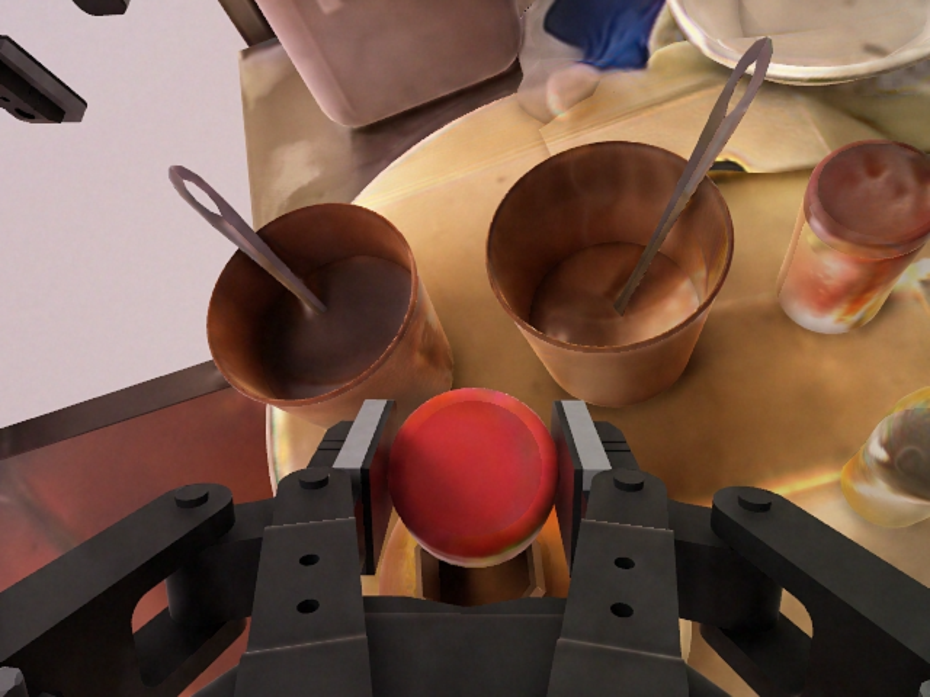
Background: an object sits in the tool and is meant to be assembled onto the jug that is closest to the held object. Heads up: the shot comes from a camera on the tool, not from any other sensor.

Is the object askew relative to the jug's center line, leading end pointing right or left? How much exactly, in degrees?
13° left

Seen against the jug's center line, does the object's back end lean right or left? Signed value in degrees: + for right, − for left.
+13

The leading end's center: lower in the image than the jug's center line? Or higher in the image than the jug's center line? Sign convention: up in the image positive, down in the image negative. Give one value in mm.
+17

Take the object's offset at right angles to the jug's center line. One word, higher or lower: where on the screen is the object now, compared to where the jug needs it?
higher

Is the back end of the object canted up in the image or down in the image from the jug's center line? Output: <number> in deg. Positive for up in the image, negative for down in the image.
-1

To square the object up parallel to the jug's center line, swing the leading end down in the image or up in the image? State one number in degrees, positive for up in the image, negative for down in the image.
-1
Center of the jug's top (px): (473, 567)
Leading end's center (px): (474, 487)
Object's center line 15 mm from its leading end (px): (473, 473)
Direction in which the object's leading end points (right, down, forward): [0.02, 0.39, 0.92]
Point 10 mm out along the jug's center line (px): (463, 562)
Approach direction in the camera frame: [0.24, 0.39, 0.89]

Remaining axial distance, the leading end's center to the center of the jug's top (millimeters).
Hard to tell from nearly end-on: roughly 4 to 22 mm. A side view would settle it.
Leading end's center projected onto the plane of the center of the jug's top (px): (481, 494)
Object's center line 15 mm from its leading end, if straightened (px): (458, 472)
